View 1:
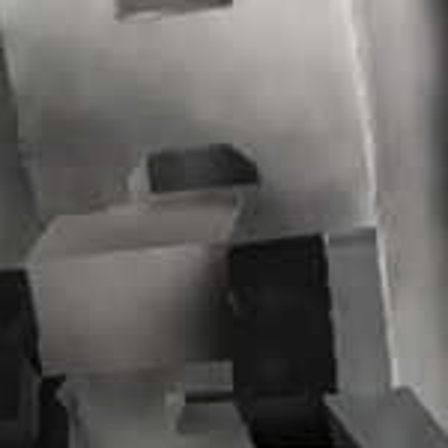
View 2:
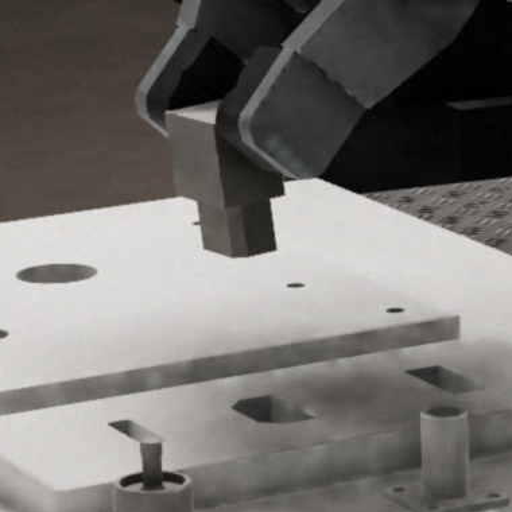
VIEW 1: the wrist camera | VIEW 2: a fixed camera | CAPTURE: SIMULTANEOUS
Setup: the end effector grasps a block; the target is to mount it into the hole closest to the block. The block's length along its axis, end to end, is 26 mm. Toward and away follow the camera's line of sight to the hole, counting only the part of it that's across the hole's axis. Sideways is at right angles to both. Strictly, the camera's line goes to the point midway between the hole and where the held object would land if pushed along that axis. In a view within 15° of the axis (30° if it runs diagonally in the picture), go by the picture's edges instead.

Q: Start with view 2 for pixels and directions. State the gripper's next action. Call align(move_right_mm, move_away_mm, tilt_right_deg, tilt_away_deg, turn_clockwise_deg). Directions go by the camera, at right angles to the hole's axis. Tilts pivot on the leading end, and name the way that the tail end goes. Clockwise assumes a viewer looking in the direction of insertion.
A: align(4.7, -0.1, 6, -2, 0)
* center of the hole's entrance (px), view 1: (193, 182)
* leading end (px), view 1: (166, 234)
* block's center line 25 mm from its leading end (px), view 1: (135, 307)
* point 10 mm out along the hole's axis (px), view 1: (182, 206)
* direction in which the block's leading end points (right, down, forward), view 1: [0.11, -0.26, 0.96]
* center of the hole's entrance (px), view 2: (269, 410)
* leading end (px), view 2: (237, 249)
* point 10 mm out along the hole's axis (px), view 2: (267, 358)
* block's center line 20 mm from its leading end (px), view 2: (222, 142)
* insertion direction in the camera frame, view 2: [0.03, 0.96, 0.27]
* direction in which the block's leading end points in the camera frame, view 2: [0.13, 0.96, 0.25]
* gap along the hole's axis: 30.9 mm
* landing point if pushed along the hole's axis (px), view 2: (243, 410)
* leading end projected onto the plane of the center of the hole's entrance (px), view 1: (204, 152)
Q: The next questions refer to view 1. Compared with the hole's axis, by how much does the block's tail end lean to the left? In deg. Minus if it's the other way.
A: -1
